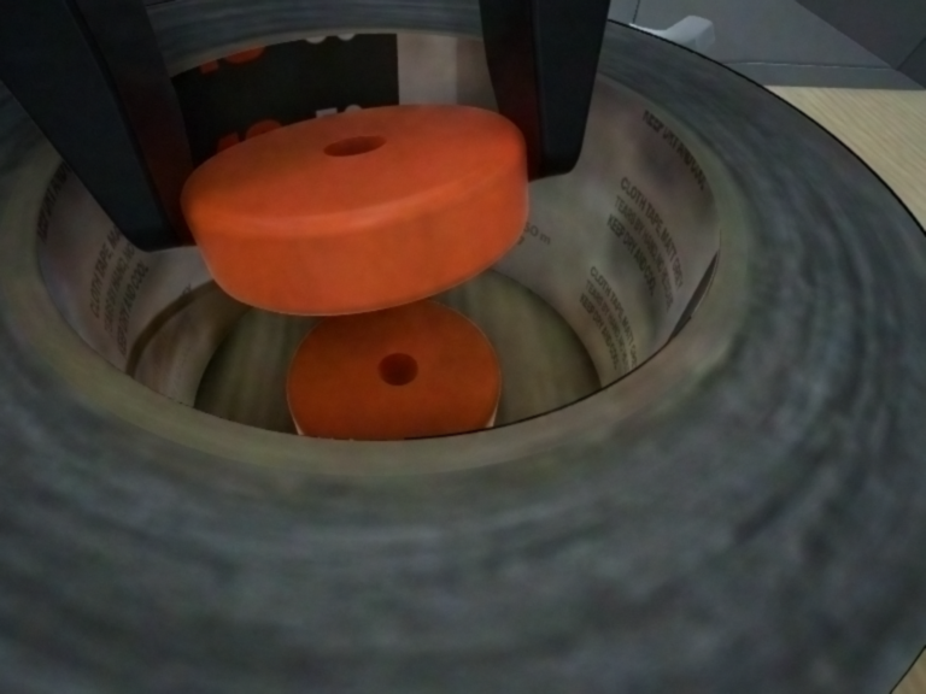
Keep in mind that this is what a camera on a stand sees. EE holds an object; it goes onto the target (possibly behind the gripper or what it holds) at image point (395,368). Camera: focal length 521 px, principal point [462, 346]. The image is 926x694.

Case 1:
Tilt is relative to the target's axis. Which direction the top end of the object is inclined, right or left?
It is inclined to the left.
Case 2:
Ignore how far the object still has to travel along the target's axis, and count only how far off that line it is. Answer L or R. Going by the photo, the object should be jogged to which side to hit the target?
R
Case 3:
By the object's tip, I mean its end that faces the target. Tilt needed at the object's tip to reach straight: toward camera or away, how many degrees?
Away, 14°
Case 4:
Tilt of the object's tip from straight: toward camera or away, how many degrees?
Toward, 14°
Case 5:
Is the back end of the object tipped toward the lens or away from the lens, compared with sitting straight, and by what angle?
Away from the lens, 14°
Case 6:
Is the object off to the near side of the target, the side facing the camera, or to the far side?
near
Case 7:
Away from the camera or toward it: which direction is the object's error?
Toward the camera.
